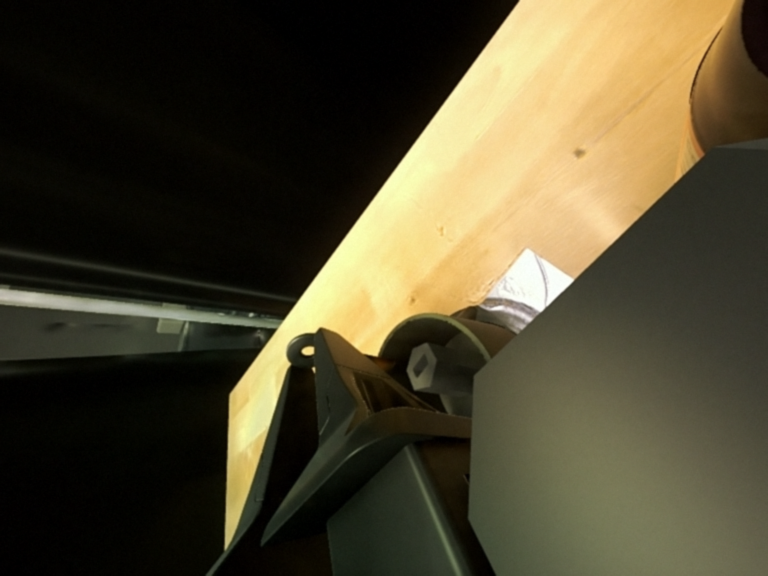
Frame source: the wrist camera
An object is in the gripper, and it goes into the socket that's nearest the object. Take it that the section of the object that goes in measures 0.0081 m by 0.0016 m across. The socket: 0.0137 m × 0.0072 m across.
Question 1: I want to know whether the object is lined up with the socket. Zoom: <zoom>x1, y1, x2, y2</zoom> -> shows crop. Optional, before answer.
<zoom>380, 330, 480, 430</zoom>
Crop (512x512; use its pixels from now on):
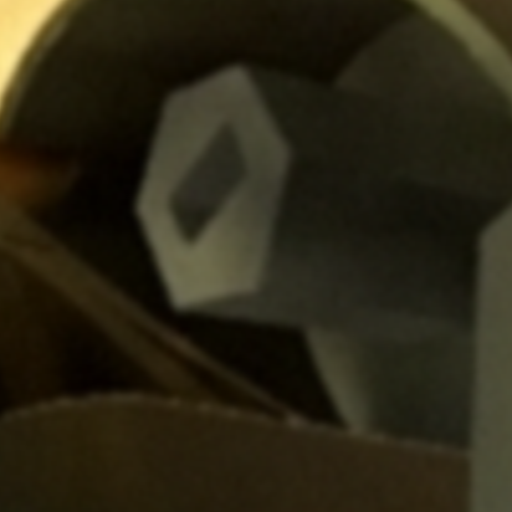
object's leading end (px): (68, 187)
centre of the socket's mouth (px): (207, 184)
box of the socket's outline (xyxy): [170, 125, 245, 244]
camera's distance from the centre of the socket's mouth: 14.7 cm
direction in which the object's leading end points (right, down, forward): [0.85, 0.29, 0.43]
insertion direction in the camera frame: [0.86, 0.29, 0.41]
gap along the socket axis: 0.0183 m
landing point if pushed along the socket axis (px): (208, 213)
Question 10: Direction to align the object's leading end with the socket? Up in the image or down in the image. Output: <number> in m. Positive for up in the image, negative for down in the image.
0.0030
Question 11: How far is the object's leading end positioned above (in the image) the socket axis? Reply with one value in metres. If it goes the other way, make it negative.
-0.0030
